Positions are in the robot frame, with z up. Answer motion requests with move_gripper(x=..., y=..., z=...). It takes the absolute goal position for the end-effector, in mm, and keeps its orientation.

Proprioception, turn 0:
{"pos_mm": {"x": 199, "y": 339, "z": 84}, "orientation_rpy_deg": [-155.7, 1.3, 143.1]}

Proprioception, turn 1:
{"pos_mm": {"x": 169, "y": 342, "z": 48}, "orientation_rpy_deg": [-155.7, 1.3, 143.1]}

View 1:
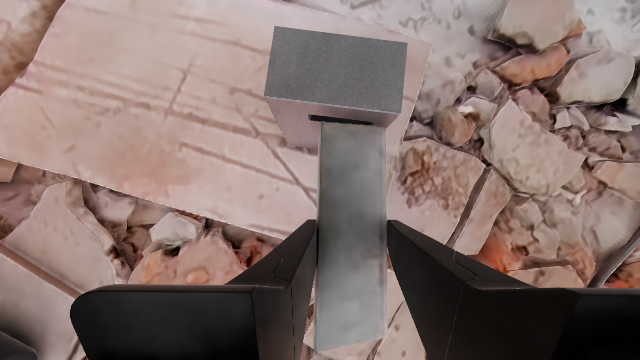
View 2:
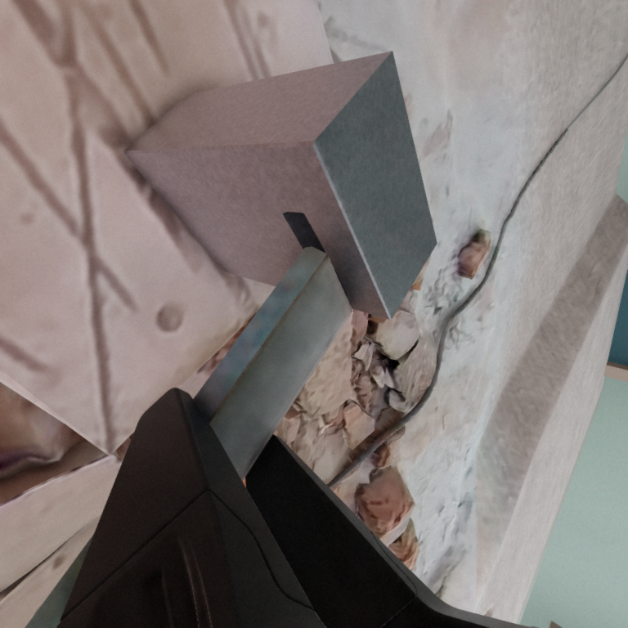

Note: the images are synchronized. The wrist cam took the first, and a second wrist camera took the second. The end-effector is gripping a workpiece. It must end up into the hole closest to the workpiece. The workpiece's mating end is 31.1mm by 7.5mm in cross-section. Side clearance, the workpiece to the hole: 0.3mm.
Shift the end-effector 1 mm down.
move_gripper(x=169, y=342, z=47)
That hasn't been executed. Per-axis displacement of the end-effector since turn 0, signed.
{"x": -30, "y": 3, "z": -36}
